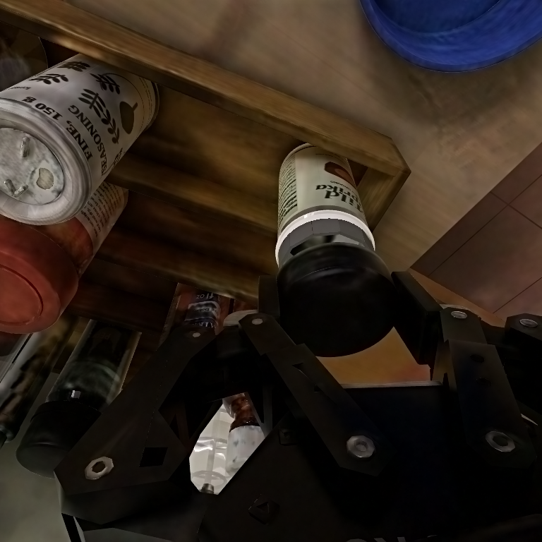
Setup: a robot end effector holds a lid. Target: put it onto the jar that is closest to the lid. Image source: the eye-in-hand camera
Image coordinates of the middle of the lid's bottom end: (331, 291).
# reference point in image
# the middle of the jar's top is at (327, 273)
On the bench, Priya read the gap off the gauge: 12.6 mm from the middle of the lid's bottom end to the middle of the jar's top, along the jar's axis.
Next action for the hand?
Tilt the lid's rear end 3° left, pivoting on its leading end. Then push it straight on.
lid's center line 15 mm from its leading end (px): (336, 315)
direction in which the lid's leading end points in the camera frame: [-0.04, -0.61, 0.79]
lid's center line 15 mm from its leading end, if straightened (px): (334, 315)
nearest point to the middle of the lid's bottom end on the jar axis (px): (330, 291)
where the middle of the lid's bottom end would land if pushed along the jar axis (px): (328, 272)
